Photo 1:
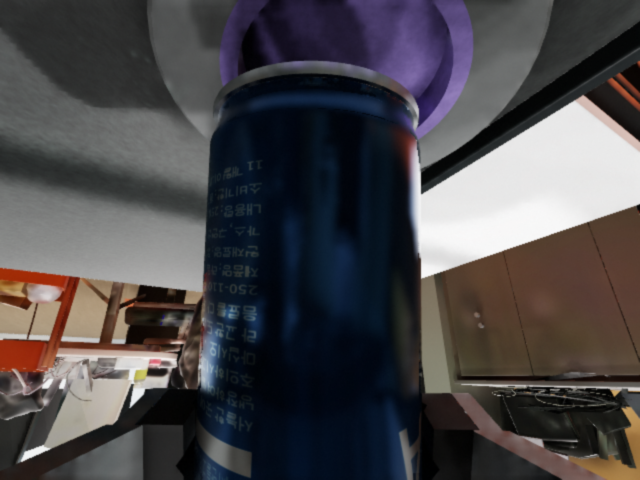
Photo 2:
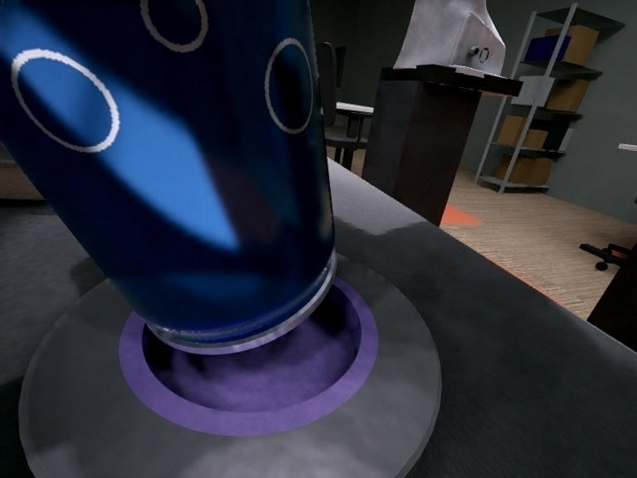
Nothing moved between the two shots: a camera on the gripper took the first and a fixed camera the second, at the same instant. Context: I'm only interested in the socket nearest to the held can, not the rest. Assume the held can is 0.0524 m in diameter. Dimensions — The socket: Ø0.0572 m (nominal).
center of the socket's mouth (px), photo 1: (343, 90)
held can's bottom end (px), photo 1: (316, 122)
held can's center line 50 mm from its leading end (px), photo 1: (312, 313)
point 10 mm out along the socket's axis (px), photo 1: (344, 117)
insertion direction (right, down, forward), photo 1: [0.00, -0.92, 0.40]
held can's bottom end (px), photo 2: (243, 269)
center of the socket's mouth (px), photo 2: (259, 314)
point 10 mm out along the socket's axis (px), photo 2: (261, 284)
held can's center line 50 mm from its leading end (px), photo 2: (165, 62)
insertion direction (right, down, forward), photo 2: [-0.12, 0.90, 0.43]
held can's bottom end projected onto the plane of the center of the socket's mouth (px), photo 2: (243, 302)
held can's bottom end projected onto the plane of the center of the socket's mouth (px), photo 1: (316, 90)
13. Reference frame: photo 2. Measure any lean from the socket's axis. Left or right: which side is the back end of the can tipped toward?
Left
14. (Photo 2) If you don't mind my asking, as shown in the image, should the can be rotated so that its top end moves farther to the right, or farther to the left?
Its top end should move 15.5° farther to the right.
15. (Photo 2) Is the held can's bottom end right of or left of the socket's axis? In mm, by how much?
left, 4.8 mm
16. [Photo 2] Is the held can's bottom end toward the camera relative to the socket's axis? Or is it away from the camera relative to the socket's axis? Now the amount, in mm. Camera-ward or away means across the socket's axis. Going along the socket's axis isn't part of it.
away, 5.7 mm
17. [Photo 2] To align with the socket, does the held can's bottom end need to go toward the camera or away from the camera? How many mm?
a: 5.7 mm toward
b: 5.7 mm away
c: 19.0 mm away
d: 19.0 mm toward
a
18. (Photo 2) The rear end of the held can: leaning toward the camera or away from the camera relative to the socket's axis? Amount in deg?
toward, 10.9°
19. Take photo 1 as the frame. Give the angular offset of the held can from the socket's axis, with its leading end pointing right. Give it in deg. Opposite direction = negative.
2.0
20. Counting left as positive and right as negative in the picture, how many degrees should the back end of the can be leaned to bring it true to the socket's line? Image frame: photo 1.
-2.0°
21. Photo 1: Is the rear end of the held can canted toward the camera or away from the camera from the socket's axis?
away
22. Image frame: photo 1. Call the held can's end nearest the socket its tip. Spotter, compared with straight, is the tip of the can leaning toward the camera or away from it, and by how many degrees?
Toward the camera, 18.8°
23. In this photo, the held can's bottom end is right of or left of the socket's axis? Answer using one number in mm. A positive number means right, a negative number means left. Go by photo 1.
-7.4
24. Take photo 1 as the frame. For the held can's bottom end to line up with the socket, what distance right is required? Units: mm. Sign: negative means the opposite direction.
7.4
